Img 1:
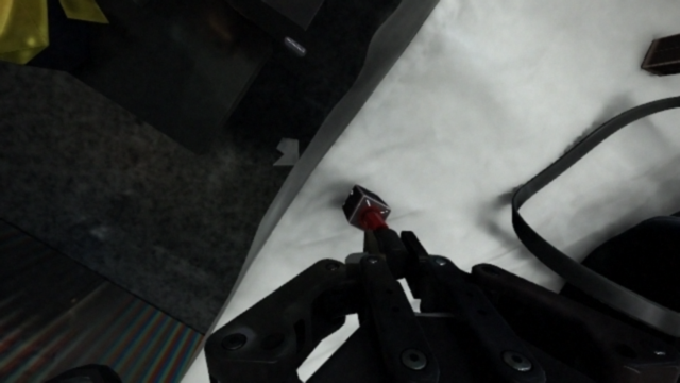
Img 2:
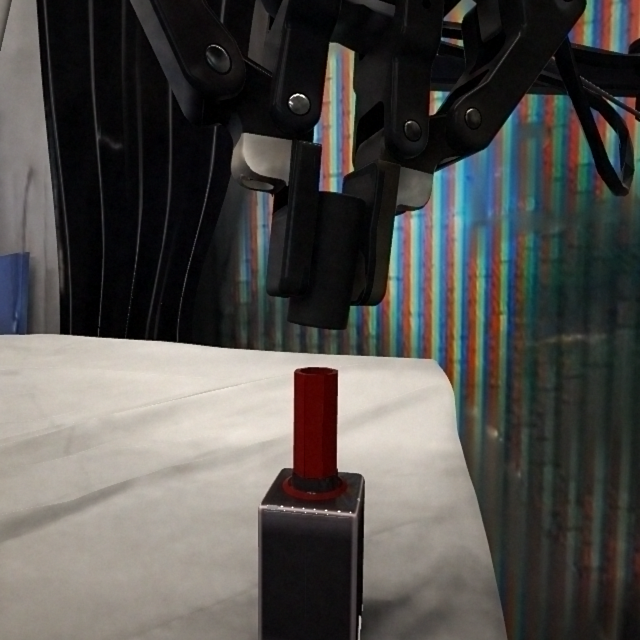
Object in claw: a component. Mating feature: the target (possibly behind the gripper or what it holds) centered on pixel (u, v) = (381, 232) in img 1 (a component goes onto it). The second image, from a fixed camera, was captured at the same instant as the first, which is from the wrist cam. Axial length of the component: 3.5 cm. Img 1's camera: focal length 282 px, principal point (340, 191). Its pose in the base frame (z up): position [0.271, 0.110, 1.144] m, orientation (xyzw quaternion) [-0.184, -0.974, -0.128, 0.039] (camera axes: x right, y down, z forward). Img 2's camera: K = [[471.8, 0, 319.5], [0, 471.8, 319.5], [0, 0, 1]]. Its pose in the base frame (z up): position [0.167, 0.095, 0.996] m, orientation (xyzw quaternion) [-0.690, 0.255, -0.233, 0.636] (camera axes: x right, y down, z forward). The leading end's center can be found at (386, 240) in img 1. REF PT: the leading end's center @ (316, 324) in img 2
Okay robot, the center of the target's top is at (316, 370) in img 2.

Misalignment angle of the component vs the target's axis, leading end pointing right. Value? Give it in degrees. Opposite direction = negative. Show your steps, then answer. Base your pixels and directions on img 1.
Leading end at (386, 240)
30 mm back along its center line: (394, 260)
If it were straight, that would be at (402, 263)
The difference has a component of 7.7 px left
At about 1.85 px/mm, that's 7.7 / 1.85 = 4.2 mm
Its tail end leans asin(4.2 / 30) = 8° that way, so its leading end points right
=> 8
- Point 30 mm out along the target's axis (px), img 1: (394, 252)
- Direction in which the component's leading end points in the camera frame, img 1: [0.02, -0.18, 0.98]
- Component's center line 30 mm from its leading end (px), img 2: (332, 215)
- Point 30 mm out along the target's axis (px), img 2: (316, 261)
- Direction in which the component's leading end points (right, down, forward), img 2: [-0.15, 0.99, 0.09]
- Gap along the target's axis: 12.7 mm
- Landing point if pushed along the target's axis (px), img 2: (316, 370)
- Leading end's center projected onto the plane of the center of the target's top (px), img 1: (380, 233)
